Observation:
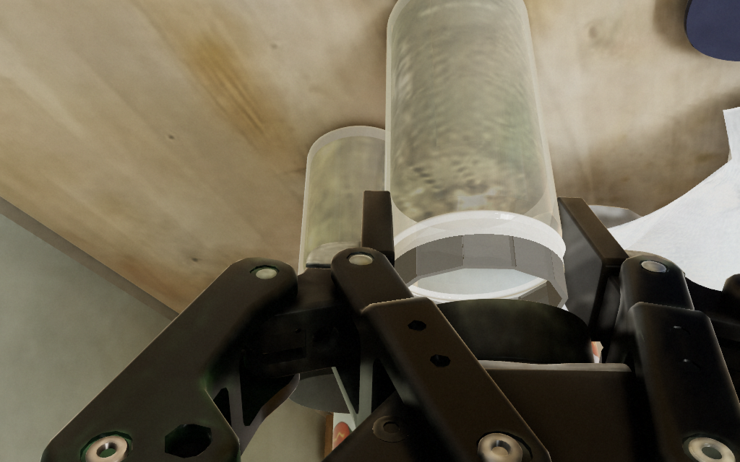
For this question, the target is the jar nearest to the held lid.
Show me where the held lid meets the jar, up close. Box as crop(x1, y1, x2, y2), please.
crop(300, 112, 650, 462)
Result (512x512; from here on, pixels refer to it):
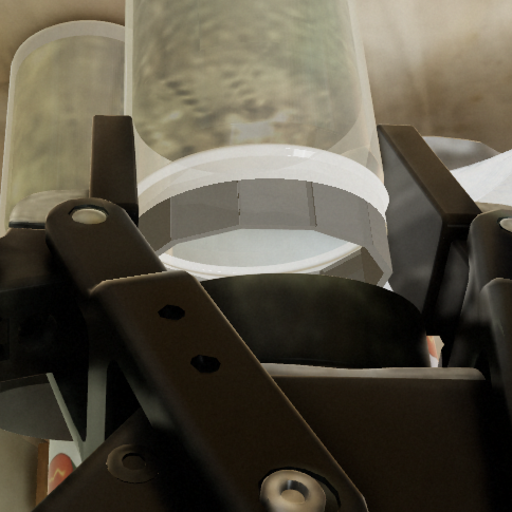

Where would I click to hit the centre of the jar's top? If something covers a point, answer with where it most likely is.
x=257, y=285

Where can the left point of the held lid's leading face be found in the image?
x=111, y=344

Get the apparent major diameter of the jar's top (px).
259 px

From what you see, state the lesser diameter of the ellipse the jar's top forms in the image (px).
107 px

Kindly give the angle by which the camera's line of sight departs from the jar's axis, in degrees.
66°

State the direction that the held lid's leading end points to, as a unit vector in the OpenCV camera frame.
[0.02, -0.86, 0.51]

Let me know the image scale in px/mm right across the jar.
5.9

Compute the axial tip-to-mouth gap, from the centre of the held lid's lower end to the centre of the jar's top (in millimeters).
10.0 mm

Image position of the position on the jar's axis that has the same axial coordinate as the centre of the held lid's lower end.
x=262, y=340

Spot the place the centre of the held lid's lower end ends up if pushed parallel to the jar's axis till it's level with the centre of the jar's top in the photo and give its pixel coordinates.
x=258, y=280

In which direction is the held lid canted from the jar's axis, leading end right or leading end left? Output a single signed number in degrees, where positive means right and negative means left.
1

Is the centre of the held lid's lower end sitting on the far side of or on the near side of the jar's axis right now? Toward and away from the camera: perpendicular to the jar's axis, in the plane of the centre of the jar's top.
near side
